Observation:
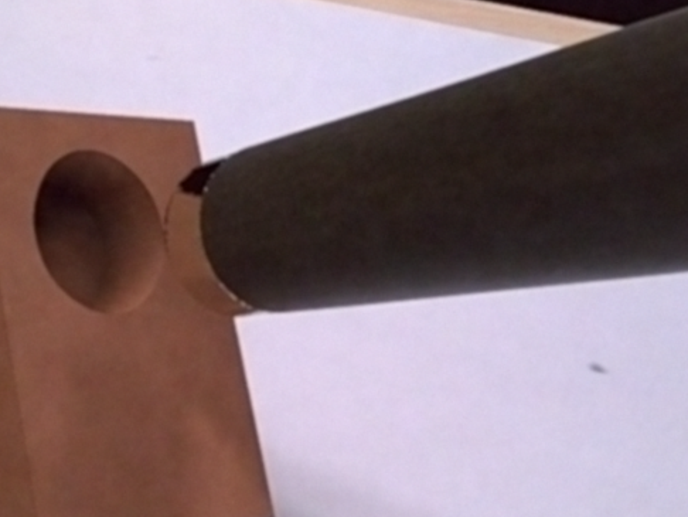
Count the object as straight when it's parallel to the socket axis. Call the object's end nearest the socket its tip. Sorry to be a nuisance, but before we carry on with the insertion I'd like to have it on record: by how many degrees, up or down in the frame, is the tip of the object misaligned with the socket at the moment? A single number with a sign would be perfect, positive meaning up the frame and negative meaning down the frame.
+3.0°

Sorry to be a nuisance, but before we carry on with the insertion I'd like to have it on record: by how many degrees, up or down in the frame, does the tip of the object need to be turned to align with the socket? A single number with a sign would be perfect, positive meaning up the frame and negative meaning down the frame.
-3.0°

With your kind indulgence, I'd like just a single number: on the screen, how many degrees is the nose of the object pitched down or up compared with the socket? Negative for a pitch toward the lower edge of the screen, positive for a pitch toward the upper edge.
+3.0°

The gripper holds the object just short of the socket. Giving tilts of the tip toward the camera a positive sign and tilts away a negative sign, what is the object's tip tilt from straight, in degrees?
-14.3°

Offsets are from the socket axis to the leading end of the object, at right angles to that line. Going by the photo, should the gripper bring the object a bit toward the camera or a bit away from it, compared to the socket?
A bit toward the camera, 2 mm.

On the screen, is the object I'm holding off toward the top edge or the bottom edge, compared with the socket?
bottom

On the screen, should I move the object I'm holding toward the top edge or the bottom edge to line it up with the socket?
top

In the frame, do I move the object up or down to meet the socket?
up
